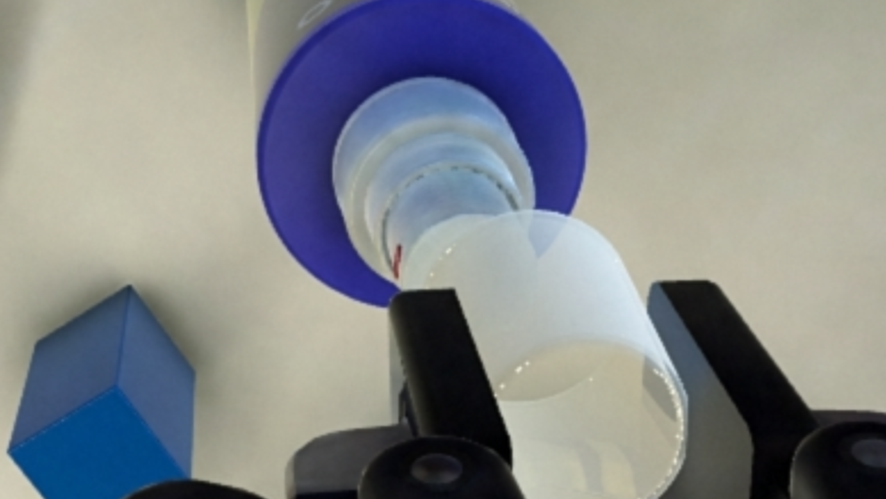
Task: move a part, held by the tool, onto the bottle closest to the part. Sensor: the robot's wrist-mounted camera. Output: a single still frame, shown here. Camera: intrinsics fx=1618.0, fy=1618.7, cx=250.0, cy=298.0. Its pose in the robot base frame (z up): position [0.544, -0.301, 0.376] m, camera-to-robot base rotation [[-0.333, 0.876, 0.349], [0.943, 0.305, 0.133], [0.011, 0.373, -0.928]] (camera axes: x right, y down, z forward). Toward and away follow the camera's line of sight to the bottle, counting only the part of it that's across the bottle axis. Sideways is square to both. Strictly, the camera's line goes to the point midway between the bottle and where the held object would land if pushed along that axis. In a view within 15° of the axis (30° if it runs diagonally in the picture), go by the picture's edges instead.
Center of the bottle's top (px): (470, 280)
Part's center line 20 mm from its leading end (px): (558, 387)
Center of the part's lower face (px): (523, 311)
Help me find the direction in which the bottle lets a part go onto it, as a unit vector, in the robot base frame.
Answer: [0.00, 0.00, -1.00]
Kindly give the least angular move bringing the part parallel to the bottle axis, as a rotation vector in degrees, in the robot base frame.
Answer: [1, -1, 0]
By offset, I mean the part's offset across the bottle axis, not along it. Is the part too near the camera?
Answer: Yes
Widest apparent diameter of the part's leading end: 217 px
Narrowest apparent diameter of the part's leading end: 194 px
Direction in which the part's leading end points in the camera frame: [-0.02, -0.39, 0.92]
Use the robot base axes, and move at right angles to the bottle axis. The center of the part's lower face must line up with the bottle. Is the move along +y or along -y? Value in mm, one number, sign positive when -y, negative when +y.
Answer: 2.8
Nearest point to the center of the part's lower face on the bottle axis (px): (489, 331)
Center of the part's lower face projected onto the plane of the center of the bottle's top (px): (502, 261)
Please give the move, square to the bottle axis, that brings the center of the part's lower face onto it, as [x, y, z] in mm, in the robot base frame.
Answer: [3.6, -2.8, 0.0]
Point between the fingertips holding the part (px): (546, 364)
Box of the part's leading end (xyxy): [416, 209, 630, 407]
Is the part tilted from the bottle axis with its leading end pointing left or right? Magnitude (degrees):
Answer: 0.2° left
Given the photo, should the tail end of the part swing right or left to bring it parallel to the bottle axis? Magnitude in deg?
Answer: 0.2° left
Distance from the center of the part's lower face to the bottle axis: 4.5 mm
